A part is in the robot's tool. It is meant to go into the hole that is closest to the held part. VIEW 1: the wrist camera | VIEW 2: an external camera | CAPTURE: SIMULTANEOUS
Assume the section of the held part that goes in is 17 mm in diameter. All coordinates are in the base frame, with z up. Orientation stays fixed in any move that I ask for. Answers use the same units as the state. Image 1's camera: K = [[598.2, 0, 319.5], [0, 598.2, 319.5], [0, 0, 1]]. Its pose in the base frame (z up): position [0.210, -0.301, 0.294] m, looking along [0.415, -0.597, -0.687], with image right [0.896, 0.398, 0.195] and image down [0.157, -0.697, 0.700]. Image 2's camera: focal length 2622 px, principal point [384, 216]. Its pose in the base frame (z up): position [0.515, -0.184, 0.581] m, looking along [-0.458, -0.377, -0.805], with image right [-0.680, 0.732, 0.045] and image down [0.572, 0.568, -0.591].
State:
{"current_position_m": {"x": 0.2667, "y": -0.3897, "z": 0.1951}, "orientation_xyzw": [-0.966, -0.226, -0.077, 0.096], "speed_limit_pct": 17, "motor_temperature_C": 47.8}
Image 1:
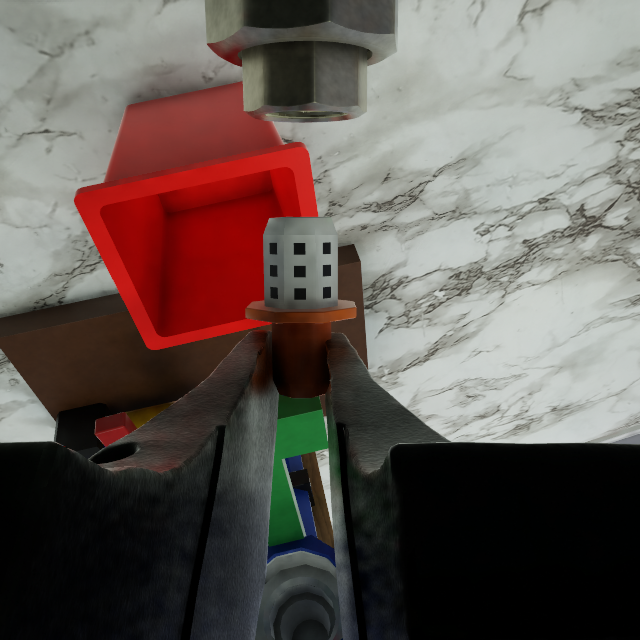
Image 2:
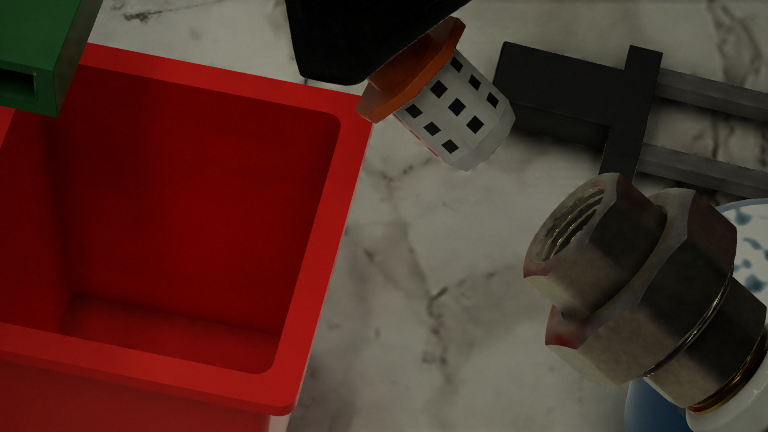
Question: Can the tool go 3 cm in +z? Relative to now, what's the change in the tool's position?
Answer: {"x": 0.0000, "y": 0.0000, "z": 0.0300}
